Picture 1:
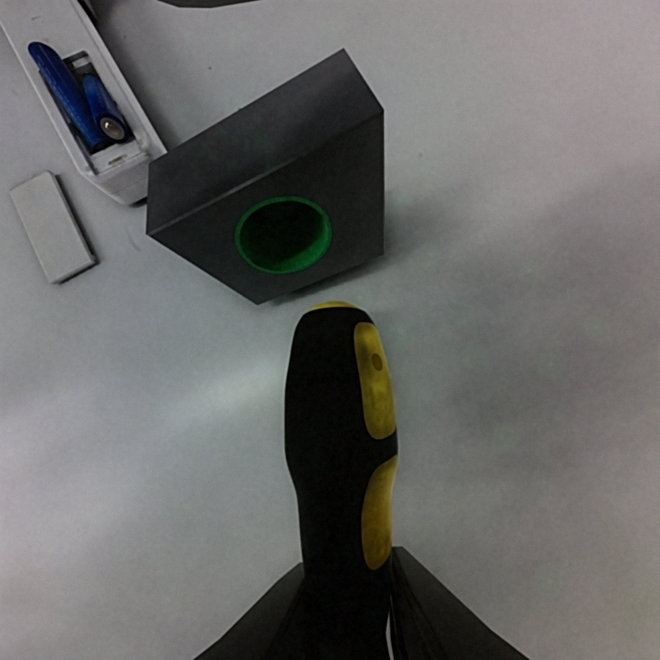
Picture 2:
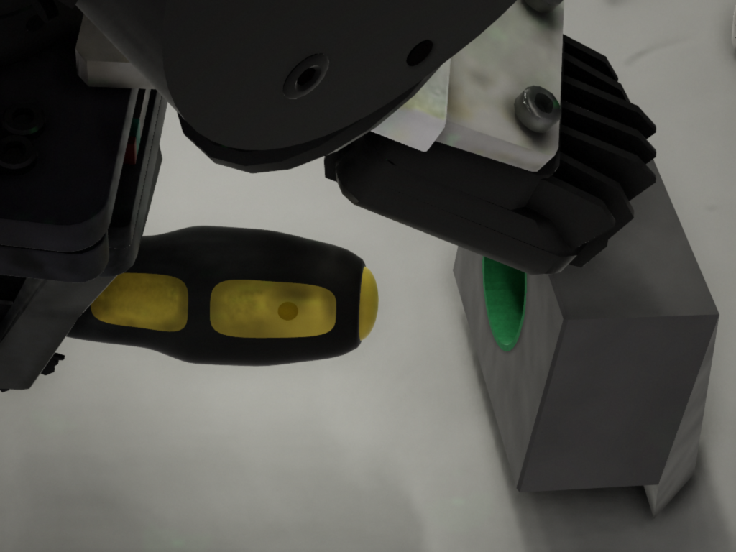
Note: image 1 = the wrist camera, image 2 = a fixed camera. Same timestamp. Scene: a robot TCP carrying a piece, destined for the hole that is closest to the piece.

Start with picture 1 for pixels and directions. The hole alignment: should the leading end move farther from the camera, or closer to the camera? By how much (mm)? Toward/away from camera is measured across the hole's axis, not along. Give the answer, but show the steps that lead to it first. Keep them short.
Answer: Picture 1: leading end at (333, 303), hole at (286, 242)
Picture 2: leading end at (378, 304), hole at (503, 274)
Let g be the gap along the axis, d the offset away from picture 1's camera, and s the offset to the right in picture 1
s ≈ 8.1 mm
In picture 1 it looks 16.1 mm out along the axis: 0.71 g + 0.7 d - 0.06 s = 16.1
In picture 2 it looks 23.4 mm out along the axis: 0.96 g + 0.23 d - 0.16 s = 23.4
Solving: g = 26.5 mm, d = -3.2 mm
So: farther, 3.2 mm
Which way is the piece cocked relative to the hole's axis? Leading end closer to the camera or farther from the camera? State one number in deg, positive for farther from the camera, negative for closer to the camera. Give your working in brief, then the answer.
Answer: If it were straight, the piece would be seen about 64° from end-on
It's seen about 74° from end-on
Its tail end leans 74 - 64 = 10° farther from the camera, so its leading end points closer to the camera
So: -10
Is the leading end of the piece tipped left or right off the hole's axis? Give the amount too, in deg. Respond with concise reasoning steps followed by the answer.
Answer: Leading end at (333, 303)
50 mm back along its center line: (345, 521)
If it were straight, that would be at (410, 546)
The difference has a component of 57.0 px left
At about 5.02 px/mm, that's 57.0 / 5.02 = 11.4 mm
Its tail end leans asin(11.4 / 50) = 13° that way, so its leading end points right
So: right, 13°
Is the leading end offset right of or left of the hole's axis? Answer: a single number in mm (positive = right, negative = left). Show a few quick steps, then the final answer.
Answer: Leading end at (333, 303), hole at (286, 242)
Gap along the axis ≈ 26.4 mm
Pushed straight in, it lands at (309, 227)
Its miss has a component of 26.3 px right
Scale that way ≈ 3.24 px/mm
Offset = 26.3 / 3.24 = 8.1 mm
So: 8.1
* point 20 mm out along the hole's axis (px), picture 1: (300, 296)
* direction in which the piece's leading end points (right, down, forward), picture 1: [-0.05, -0.99, 0.15]
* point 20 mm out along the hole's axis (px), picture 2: (402, 277)
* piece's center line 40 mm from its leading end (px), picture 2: (165, 292)
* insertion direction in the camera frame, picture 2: [0.98, -0.03, 0.21]
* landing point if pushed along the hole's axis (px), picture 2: (515, 299)
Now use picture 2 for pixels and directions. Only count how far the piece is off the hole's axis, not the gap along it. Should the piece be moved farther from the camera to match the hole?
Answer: Yes
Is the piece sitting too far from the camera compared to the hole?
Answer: No
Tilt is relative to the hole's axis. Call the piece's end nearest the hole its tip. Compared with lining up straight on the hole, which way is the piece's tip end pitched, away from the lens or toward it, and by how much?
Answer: Toward the lens, 16°
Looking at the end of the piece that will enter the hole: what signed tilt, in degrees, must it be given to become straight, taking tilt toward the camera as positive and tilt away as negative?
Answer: -16°
